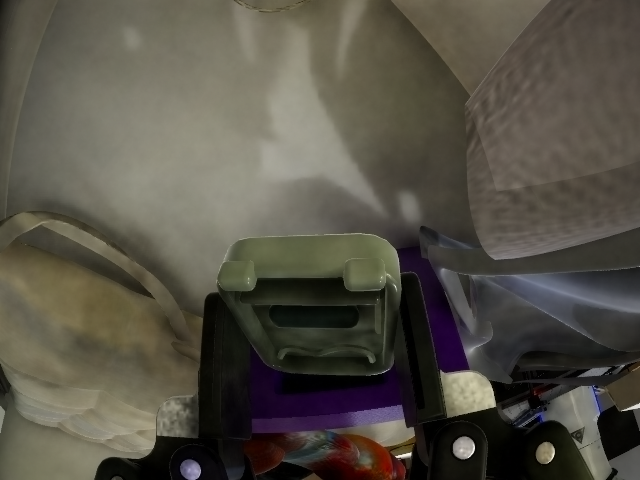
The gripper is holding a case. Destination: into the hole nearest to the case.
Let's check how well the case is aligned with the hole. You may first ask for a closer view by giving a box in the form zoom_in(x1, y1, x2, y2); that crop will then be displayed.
zoom_in(260, 220, 470, 430)
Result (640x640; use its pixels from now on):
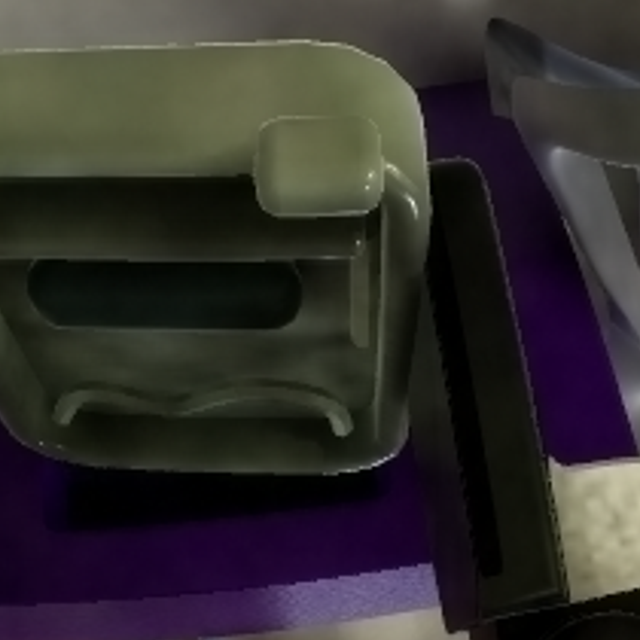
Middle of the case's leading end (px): (217, 432)
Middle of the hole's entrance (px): (213, 473)
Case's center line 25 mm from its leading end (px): (189, 323)
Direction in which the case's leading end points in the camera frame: [0.13, 0.71, 0.69]
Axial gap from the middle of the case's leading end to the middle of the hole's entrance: 14 mm
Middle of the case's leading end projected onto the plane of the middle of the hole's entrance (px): (226, 473)
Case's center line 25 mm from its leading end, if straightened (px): (196, 333)
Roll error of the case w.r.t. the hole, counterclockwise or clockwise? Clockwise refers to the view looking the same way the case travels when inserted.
Clockwise
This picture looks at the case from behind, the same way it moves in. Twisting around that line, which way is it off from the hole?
Clockwise.
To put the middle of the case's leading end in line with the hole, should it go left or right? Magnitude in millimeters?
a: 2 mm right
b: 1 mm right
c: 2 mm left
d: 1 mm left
c
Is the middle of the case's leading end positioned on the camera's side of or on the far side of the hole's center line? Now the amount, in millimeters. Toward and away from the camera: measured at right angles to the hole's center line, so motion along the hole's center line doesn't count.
0 mm
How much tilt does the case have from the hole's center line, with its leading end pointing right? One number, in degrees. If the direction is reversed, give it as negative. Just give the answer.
0.8
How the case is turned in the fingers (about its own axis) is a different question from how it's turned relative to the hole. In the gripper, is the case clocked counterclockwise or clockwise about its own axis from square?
Clockwise
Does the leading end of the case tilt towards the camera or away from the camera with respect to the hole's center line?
Towards
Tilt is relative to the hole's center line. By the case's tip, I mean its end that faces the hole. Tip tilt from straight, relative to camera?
2.9° toward the camera.
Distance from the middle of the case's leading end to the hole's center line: 2 mm
